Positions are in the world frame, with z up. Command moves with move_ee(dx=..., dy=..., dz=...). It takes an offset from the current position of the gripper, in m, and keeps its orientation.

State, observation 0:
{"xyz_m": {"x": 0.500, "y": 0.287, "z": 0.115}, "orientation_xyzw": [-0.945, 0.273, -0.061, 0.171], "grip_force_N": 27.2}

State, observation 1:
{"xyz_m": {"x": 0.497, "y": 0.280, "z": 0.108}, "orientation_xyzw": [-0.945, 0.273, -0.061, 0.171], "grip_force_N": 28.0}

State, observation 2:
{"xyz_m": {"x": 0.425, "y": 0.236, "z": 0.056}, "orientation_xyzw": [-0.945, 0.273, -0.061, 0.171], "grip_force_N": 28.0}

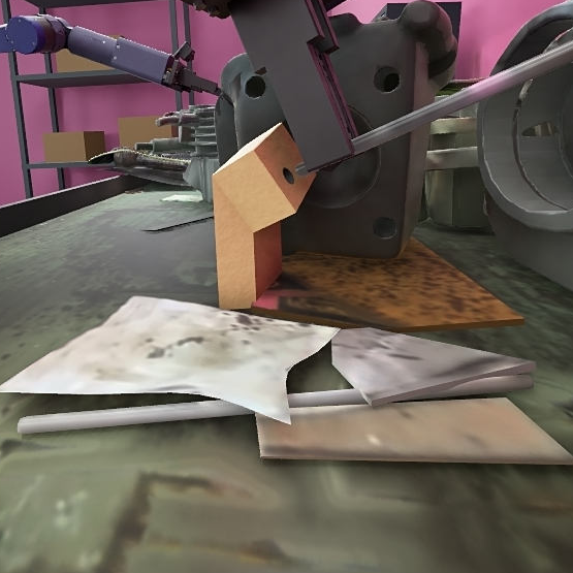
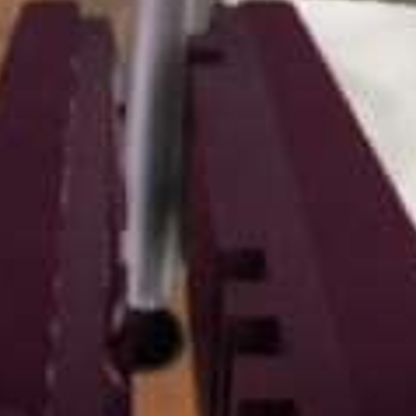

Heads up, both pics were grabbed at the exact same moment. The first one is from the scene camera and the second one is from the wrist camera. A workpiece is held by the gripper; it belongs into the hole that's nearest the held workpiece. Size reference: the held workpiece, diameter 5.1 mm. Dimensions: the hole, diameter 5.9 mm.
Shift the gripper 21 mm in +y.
move_ee(dx=0.000, dy=0.021, dz=0.000)
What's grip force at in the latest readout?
28.0 N
